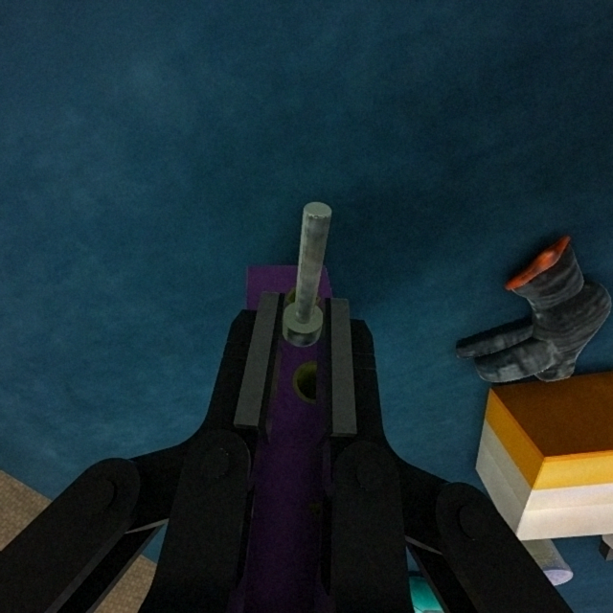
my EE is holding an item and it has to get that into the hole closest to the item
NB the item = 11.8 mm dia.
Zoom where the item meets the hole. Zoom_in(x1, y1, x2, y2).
zoom_in(200, 190, 460, 450)
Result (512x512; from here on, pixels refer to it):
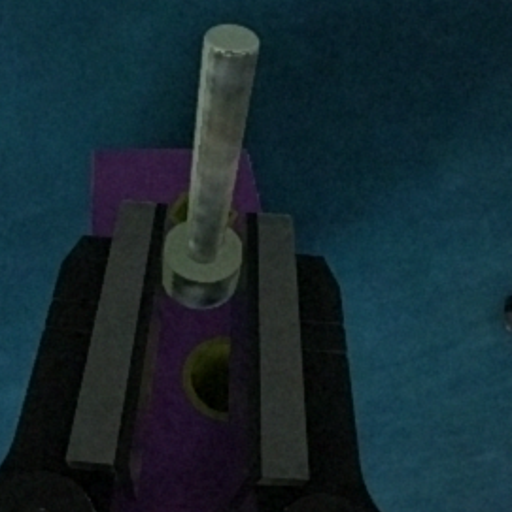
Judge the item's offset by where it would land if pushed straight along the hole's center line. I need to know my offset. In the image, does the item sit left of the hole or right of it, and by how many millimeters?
Left of it, 8.3 mm
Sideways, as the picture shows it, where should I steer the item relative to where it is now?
Further right
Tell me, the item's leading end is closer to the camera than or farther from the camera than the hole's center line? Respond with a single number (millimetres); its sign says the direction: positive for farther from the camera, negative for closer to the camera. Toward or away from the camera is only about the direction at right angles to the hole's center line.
+0.9
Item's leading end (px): (199, 278)
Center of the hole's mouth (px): (227, 377)
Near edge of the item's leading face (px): (191, 309)
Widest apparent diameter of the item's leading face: 75 px
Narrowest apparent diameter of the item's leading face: 61 px
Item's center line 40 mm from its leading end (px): (230, 52)
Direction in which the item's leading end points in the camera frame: [-0.09, 0.64, 0.76]
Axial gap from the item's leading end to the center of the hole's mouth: 30.1 mm
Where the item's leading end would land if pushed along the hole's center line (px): (187, 363)
